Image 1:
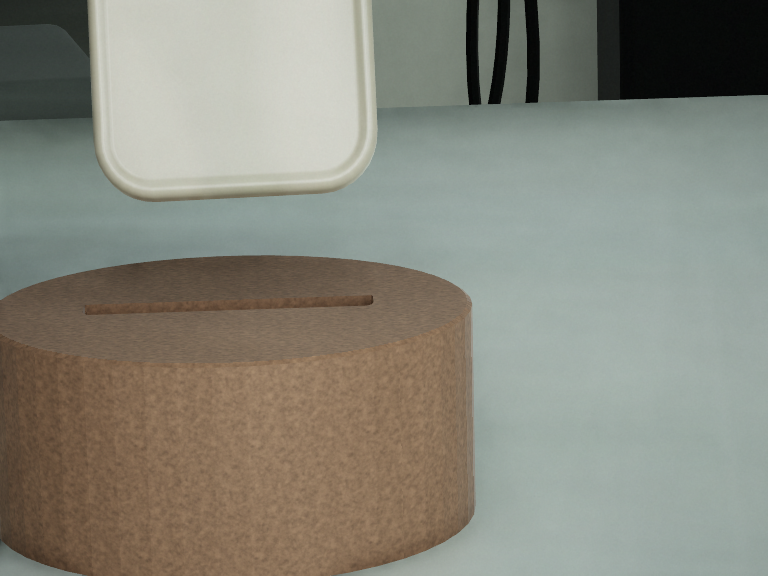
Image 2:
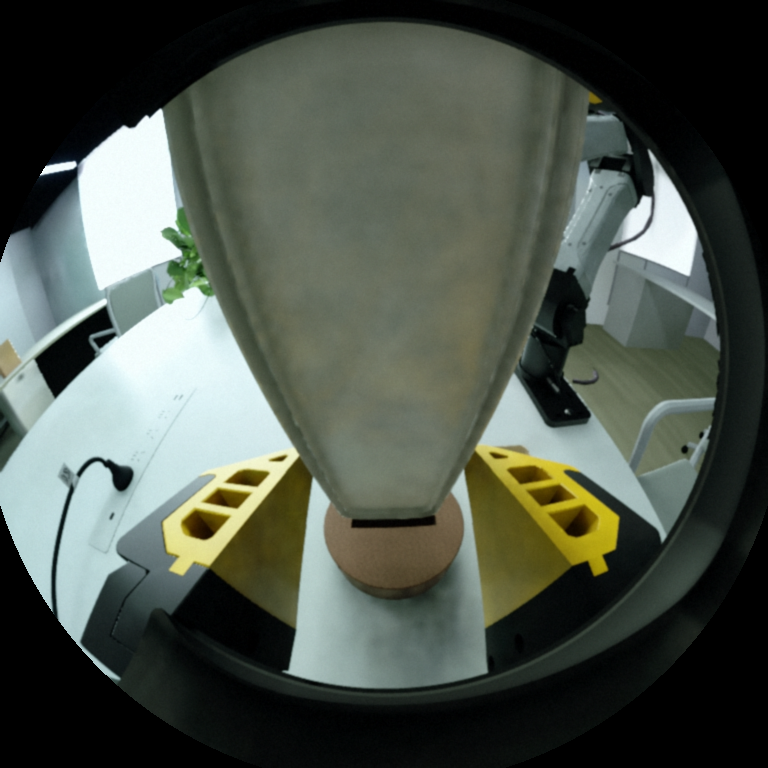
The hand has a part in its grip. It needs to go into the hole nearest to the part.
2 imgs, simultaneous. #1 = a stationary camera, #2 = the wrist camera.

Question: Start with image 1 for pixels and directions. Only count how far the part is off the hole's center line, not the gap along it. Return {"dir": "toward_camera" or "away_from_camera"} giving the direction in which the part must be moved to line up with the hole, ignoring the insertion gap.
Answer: {"dir": "toward_camera"}
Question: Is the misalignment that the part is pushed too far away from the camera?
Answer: Yes
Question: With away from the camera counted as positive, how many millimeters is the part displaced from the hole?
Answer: 3.9 mm
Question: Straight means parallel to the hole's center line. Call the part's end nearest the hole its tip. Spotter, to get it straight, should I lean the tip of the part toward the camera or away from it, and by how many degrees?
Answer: Away from the camera, 14°
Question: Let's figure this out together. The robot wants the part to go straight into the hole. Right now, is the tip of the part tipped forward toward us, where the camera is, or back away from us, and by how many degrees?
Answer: Forward toward us, 14 degrees.
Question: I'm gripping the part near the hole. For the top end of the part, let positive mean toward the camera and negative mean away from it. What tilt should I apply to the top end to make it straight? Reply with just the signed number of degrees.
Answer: 14
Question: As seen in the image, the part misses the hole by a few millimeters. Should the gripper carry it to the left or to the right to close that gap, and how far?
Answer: To the left, 2.5 mm
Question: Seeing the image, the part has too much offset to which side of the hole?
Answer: The right
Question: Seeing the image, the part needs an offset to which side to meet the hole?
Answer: The left
